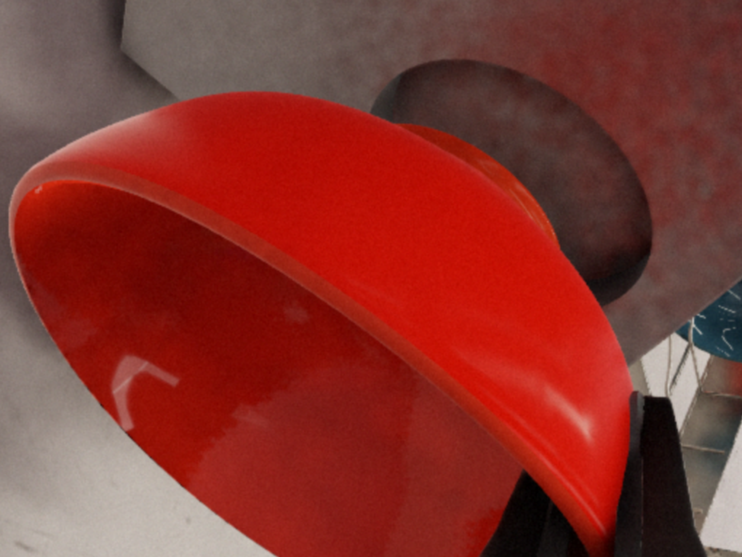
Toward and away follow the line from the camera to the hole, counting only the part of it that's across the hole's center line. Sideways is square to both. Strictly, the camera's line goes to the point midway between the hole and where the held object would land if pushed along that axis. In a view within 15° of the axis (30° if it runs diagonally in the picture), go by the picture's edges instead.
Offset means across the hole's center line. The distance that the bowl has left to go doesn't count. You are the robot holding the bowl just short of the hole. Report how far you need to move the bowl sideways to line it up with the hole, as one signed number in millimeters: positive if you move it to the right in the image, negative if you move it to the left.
+5.0 mm
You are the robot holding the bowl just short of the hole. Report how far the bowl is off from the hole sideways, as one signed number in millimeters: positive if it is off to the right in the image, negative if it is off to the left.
-5.0 mm
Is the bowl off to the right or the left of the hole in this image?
The left
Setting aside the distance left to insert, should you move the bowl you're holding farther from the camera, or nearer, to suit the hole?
Nearer
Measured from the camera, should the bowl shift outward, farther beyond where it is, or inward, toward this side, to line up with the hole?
Inward
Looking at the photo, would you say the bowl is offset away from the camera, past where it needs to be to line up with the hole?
Yes
